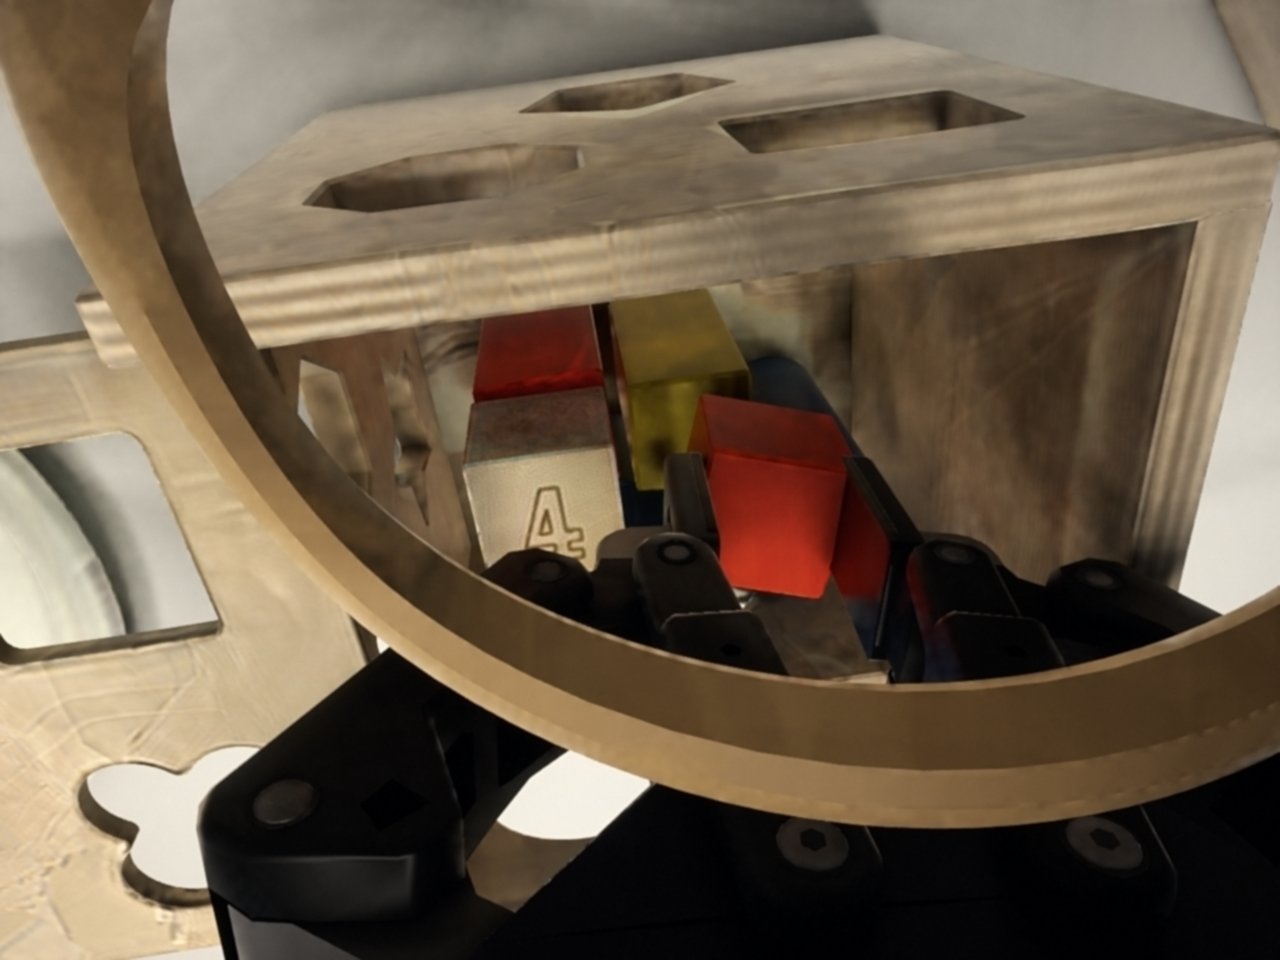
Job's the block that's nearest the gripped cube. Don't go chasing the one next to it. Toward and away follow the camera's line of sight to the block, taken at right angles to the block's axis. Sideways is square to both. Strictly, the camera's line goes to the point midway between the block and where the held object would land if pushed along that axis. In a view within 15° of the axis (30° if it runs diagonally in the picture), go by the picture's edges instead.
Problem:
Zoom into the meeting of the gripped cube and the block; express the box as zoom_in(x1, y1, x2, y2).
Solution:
zoom_in(560, 260, 890, 590)
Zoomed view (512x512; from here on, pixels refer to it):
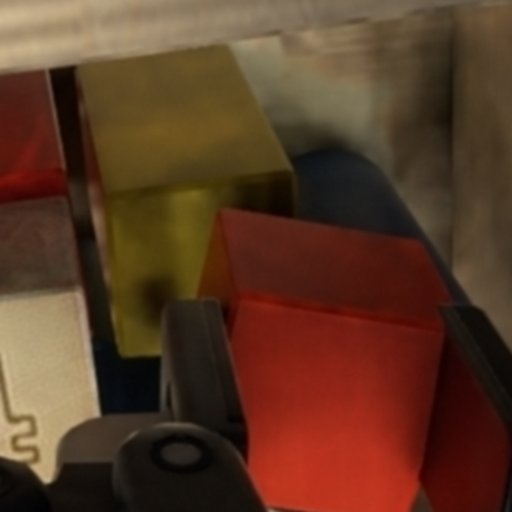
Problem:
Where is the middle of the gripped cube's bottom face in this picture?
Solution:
(295, 316)
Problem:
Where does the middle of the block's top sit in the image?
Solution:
(206, 270)
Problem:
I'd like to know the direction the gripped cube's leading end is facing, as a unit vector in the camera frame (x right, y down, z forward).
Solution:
[-0.02, -0.46, 0.89]
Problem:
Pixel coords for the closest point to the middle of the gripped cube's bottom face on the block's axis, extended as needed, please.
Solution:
(222, 319)
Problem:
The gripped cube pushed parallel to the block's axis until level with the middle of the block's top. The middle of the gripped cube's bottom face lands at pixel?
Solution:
(275, 267)
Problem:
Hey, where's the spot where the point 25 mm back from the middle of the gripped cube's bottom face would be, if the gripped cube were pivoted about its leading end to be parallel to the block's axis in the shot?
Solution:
(338, 415)
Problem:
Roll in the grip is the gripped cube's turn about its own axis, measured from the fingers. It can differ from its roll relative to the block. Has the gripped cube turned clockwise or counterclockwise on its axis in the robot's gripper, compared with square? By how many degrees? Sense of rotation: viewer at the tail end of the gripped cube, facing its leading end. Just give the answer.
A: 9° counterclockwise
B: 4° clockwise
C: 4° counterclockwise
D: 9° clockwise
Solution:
D
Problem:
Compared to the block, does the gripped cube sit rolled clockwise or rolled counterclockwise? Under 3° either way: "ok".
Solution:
Clockwise
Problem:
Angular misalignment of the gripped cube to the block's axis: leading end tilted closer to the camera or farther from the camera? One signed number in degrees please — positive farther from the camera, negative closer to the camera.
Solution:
4
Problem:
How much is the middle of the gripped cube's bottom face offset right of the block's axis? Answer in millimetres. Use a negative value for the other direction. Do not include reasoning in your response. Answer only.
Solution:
9.5
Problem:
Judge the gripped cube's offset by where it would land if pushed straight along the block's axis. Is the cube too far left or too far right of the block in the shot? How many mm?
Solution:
Right, 9.5 mm
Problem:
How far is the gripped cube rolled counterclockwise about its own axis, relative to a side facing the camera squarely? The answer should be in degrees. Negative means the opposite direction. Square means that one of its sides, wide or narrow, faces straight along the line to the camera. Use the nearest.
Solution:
-28
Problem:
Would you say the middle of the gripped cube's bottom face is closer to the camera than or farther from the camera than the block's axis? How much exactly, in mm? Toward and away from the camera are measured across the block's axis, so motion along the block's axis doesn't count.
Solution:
Farther, 3.7 mm
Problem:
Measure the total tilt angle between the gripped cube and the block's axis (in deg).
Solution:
6°
